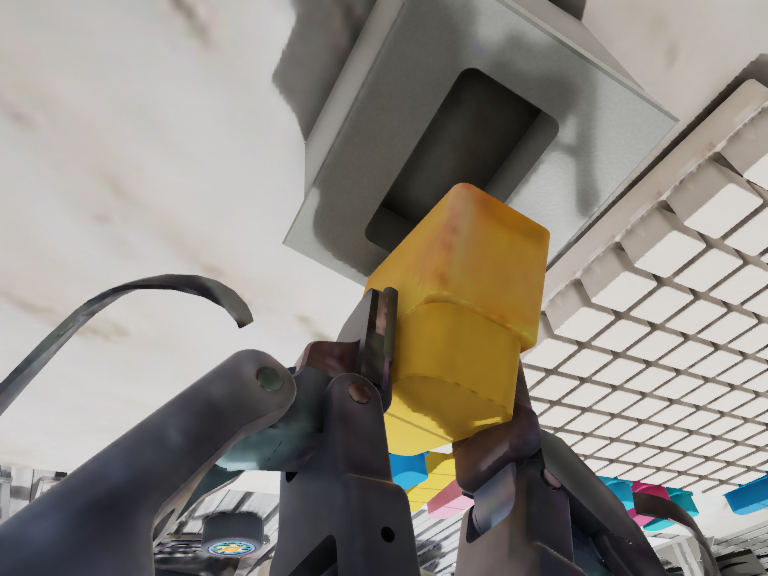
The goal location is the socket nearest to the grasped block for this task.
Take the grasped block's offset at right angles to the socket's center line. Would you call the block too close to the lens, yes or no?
No

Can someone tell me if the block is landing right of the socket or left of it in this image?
It's landing left of it.

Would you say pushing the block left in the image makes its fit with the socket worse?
Yes

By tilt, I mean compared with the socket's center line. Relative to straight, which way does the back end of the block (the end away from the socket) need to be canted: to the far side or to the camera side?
Camera side

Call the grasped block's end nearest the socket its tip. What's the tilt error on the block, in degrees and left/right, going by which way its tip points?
9° right

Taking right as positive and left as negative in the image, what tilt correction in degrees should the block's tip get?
-9°

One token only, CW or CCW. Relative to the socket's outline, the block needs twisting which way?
CCW
